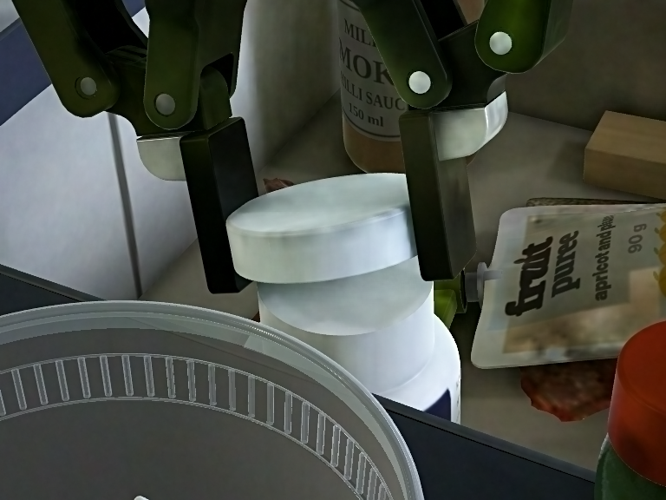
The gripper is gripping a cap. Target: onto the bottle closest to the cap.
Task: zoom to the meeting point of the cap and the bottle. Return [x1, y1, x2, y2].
[160, 100, 480, 420]
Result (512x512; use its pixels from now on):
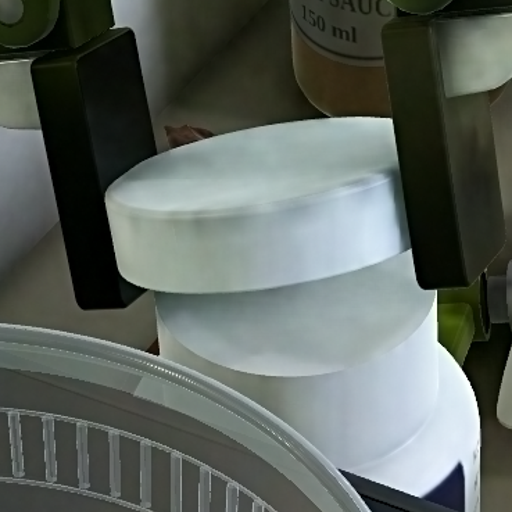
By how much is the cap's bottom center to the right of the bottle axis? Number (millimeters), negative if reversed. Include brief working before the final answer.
Bottom at x=282, y=240, bottle at x=295, y=284
Gap along the axis ≈ 11.5 mm
Pushed straight on, it lands at x=285, y=304
Its miss has a component of 10.8 px to the left
Scale that way ≈ 6.97 px/mm
Offset = 10.8 / 6.97 = 1.5 mm
So: -1.5
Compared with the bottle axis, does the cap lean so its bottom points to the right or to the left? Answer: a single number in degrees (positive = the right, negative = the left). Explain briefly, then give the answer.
Bottom at x=282, y=240
10 mm back along its center line: x=270, y=172
If it were straight, that would be at x=279, y=182
The difference has a component of 8.5 px to the left
At about 7.21 px/mm, that's 8.5 / 7.21 = 1.2 mm
Its back end leans asin(1.2 / 10) = 7° that way, so its bottom points to the right
So: +7
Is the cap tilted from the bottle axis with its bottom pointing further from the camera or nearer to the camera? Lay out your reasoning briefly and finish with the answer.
If it were straight, the cap would be seen about 53° from end-on
It's seen about 74° from end-on
Its back end leans 74 - 53 = 21° further from the camera, so its bottom points nearer to the camera
So: Nearer
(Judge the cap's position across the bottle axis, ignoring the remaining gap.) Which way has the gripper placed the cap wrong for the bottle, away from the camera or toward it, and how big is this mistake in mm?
Toward the camera, 4.4 mm.
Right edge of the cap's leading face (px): x=447, y=212
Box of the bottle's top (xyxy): [156, 201, 435, 374]
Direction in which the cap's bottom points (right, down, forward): [0.17, 0.95, 0.27]
